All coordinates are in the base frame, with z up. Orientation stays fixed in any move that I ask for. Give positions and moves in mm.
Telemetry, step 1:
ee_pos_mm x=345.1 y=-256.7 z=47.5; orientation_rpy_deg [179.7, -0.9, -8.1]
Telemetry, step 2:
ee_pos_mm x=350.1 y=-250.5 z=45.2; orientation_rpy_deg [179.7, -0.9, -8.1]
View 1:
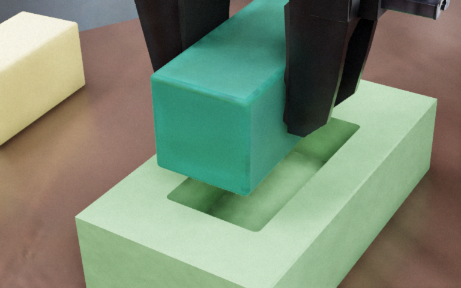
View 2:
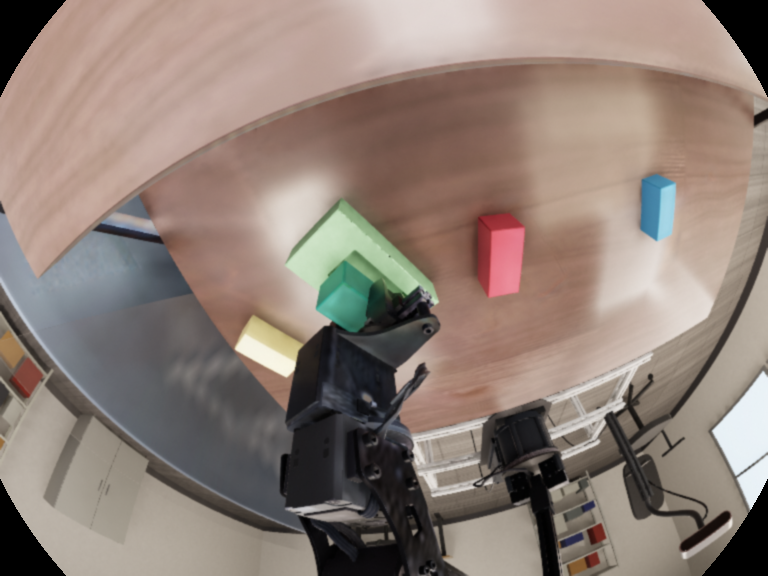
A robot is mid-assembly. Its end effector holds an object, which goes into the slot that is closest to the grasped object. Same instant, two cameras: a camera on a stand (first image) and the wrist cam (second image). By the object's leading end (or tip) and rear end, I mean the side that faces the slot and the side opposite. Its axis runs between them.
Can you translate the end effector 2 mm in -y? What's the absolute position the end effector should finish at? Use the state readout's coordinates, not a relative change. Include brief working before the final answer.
Now at x=350.1 y=-250.5 z=45.2
Move by x=0.0 y=-2.0 z=0.0
x: 350.1 + 0.0 = 350.1
y: -250.5 - 2.0 = -252.5
z: 45.2 + 0.0 = 45.2
=> x=350.1 y=-252.5 z=45.2
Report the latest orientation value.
[179.7, -0.9, -8.1]
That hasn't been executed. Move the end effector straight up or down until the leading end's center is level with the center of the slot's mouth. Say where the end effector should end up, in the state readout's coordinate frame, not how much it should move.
x=350.1 y=-250.5 z=37.7
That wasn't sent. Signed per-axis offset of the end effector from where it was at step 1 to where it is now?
x=5.0 y=6.2 z=-2.3
